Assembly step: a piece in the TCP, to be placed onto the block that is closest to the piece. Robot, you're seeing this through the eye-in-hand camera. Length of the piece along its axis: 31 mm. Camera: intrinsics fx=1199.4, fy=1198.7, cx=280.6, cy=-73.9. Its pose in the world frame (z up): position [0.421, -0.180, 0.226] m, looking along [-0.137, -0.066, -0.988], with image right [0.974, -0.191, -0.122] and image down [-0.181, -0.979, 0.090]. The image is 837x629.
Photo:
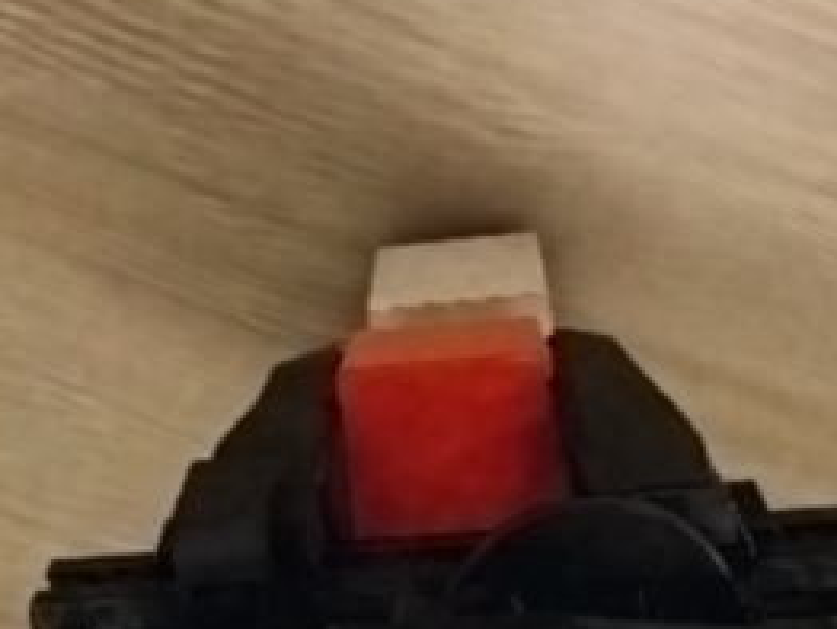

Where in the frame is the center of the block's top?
[468, 382]

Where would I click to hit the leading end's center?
[456, 415]

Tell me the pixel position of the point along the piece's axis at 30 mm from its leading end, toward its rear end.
[454, 470]

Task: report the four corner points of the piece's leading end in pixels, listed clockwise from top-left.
[353, 329], [538, 314], [563, 504], [374, 516]

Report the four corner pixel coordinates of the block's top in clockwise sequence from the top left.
[365, 309], [548, 291], [571, 455], [390, 470]

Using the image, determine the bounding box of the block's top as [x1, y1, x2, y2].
[365, 291, 571, 470]

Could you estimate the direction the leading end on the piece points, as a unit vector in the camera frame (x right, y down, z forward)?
[0.15, 0.15, 0.98]

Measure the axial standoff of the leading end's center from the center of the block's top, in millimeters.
11 mm

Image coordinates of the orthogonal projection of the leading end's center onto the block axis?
[470, 415]

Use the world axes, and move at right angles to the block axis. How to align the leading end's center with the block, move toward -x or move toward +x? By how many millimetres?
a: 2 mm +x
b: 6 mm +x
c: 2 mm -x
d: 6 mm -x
a

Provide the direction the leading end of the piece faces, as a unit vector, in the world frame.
[-0.02, -0.24, -0.97]

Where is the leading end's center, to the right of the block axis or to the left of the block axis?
left

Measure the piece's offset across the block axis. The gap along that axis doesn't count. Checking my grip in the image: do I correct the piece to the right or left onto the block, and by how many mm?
Right, 2 mm

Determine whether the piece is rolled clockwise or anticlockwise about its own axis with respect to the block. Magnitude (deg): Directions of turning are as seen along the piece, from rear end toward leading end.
clockwise, 1°

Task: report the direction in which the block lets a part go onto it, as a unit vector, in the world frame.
[0.00, 0.00, -1.00]

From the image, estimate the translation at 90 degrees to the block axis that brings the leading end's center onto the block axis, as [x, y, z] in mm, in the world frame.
[2.2, -0.3, 0.0]

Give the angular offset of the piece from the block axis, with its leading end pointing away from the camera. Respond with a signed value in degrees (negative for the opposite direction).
14

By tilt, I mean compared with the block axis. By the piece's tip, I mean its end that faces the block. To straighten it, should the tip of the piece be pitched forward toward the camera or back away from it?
The tip should be pitched forward toward the camera.

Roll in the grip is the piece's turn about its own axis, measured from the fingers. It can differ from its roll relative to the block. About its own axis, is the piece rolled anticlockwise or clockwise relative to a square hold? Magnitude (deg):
0°

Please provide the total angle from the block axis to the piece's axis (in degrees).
14°
